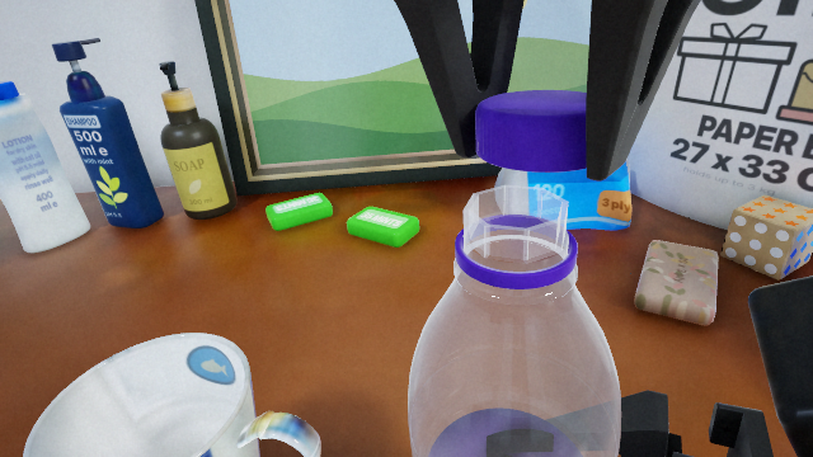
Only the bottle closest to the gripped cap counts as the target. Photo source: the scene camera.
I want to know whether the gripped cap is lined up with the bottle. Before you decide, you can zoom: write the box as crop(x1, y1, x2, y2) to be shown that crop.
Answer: crop(360, 20, 620, 280)
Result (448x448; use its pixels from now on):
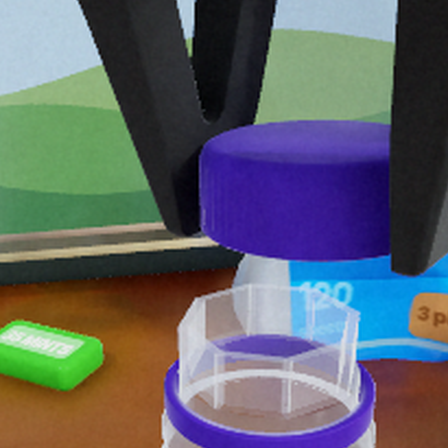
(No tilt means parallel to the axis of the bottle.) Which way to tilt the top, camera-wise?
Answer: Toward the camera.
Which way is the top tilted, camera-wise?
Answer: Away from the camera.
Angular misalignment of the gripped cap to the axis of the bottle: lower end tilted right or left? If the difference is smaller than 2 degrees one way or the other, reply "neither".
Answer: neither
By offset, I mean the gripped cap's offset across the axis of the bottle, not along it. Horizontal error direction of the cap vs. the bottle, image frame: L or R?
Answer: R
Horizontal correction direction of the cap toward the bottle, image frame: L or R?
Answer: L
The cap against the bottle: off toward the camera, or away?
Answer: away
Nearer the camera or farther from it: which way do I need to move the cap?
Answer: Nearer the camera.
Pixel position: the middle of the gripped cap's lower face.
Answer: (310, 225)
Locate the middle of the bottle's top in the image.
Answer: (268, 318)
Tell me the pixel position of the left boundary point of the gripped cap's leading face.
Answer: (200, 223)
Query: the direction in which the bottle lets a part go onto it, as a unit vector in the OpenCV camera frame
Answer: [0.08, 0.87, 0.48]
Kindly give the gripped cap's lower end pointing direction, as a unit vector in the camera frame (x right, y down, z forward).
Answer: [0.06, 0.89, 0.44]
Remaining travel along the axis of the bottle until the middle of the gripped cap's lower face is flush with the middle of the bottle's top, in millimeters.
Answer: 11.1 mm
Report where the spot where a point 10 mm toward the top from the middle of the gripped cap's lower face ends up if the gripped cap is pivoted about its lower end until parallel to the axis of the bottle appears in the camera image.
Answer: (315, 151)
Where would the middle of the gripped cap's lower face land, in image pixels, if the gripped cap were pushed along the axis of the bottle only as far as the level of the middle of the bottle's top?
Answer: (306, 299)
